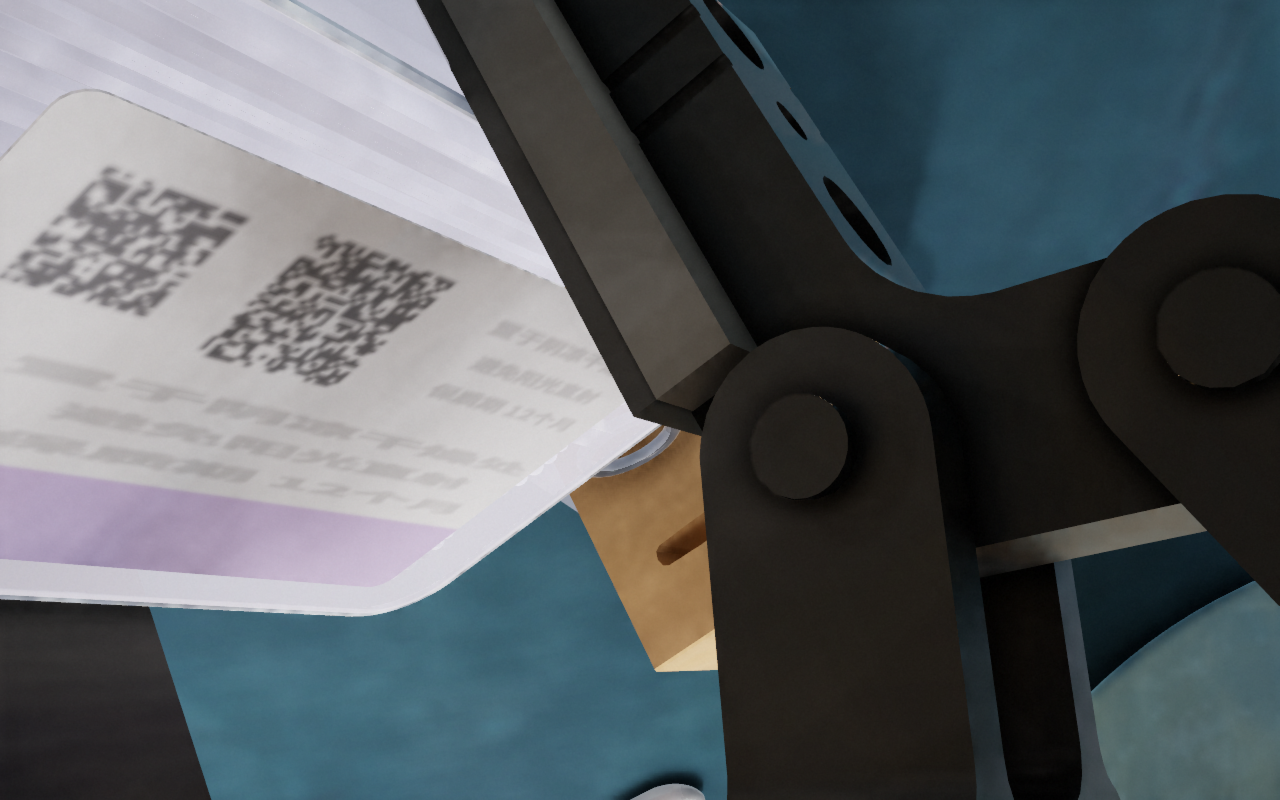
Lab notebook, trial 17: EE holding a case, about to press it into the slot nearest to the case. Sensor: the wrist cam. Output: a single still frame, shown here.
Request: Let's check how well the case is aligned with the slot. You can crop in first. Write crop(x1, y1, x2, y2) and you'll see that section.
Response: crop(430, 210, 830, 610)
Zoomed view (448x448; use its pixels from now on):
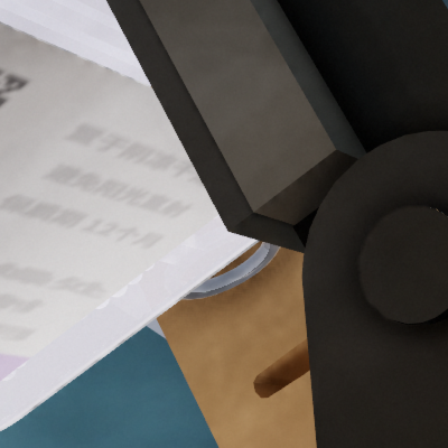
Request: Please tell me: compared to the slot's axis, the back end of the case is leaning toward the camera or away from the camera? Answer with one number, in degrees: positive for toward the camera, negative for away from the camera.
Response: 0
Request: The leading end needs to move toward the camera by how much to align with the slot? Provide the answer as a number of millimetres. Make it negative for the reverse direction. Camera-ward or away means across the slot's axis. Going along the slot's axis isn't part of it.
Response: +6.7
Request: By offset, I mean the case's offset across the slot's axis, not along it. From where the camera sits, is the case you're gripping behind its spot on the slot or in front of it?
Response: Behind
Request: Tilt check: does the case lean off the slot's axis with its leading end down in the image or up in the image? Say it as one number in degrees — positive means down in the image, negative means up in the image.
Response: +1
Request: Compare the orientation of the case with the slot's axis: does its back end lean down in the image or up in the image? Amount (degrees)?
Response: up, 1°
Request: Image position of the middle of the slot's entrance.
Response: (306, 356)
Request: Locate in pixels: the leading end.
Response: (255, 268)
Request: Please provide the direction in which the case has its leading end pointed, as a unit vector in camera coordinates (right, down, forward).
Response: [0.51, 0.17, 0.84]
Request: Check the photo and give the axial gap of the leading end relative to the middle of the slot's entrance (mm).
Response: 1.8 mm
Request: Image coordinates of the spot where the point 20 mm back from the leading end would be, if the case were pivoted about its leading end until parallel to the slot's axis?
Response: (144, 241)
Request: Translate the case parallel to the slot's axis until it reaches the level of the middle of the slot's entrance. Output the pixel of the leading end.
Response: (264, 270)
